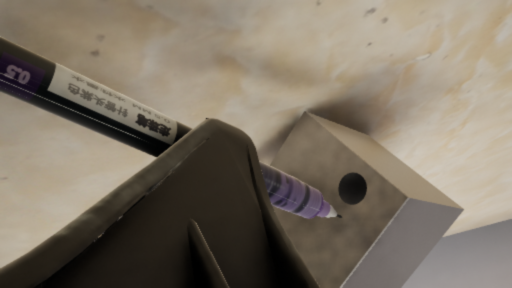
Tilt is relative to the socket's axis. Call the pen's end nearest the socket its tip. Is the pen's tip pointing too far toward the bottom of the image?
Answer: Yes
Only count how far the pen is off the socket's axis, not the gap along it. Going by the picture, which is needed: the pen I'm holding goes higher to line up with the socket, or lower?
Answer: higher
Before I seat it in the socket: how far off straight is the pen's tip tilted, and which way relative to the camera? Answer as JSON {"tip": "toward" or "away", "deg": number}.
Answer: {"tip": "toward", "deg": 8}
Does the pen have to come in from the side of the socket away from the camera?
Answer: Yes
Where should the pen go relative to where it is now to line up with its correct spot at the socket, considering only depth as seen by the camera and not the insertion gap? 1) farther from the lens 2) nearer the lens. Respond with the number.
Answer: 2
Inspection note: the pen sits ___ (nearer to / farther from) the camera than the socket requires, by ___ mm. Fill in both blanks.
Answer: Farther from, 1.0 mm
